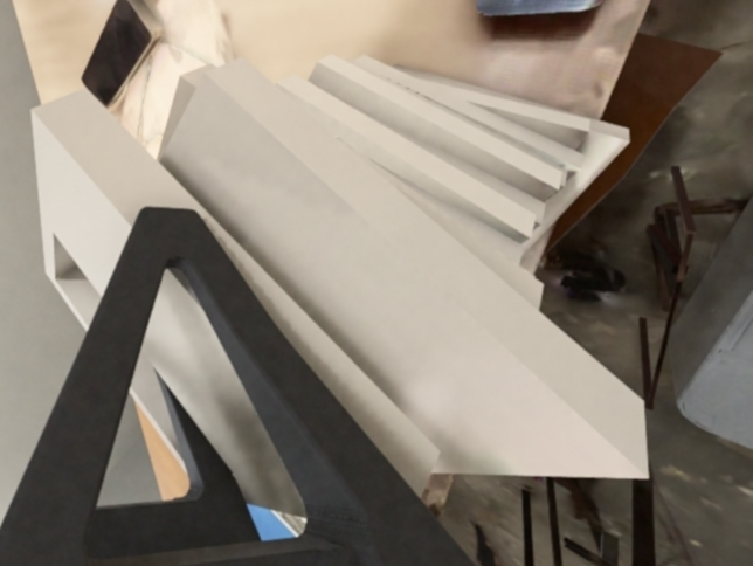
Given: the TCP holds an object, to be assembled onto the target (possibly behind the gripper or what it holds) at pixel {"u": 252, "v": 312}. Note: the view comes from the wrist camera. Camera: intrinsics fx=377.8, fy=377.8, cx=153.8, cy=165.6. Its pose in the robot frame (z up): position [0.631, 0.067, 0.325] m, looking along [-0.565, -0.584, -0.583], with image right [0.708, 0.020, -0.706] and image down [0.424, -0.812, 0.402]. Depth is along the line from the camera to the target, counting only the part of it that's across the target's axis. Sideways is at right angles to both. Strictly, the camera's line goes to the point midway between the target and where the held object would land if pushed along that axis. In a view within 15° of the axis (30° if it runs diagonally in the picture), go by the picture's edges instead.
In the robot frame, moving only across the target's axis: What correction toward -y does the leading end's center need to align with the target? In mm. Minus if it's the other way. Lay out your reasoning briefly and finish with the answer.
Move to the right ≈ 21.9 mm, along [0.95, -0.32, 0.00]
Move away from the viewer ≈ -14.4 mm, along [-0.32, -0.95, 0.00]
y: 21.9 × -0.32 + -14.4 × -0.95 = 6.7 mm
Answer: -6.7

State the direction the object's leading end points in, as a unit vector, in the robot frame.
[0.05, 0.07, -1.00]

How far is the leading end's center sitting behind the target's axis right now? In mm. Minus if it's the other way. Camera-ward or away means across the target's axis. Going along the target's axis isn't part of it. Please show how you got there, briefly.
Leading end at (169, 304), target at (252, 312)
Gap along the axis ≈ 15.1 mm
Pushed straight on, it lands at (195, 281)
Its miss has a component of 20.5 px away from the viewer
Scale that way ≈ 1.43 px/mm
Offset = 20.5 / 1.43 = 14.3 mm
Answer: 14.3

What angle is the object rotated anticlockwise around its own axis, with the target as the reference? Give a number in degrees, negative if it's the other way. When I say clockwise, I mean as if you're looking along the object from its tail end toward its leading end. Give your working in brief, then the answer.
Across its leading end, its midline runs from (79, 194) to (292, 454)
Matched to the target, that would run from (79, 189) to (287, 453)
So it's rolled about 4° anticlockwise
Answer: 4

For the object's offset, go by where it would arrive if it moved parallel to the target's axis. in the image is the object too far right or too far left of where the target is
too far left

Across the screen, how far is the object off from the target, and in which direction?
21.9 mm to the left

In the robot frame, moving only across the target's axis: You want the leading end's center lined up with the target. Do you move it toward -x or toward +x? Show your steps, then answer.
Move to the right ≈ 21.9 mm, along [0.95, -0.32, 0.00]
Move away from the viewer ≈ -14.4 mm, along [-0.32, -0.95, 0.00]
x: 21.9 × 0.95 + -14.4 × -0.32 = 25.4 mm
Answer: +x

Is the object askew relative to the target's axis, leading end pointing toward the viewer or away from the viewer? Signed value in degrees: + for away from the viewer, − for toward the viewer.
-4

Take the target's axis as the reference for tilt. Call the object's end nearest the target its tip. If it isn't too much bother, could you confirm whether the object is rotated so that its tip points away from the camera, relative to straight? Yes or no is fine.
No

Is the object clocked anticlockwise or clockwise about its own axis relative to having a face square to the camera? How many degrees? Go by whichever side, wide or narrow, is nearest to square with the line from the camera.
5° anticlockwise

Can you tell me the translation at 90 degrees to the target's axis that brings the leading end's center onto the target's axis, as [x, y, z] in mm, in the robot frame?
[25.3, 6.6, 0.0]
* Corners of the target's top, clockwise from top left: (203, 71), (652, 481), (285, 469), (113, 253)
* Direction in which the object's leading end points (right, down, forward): [0.74, -0.43, 0.52]
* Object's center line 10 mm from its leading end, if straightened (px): (150, 321)
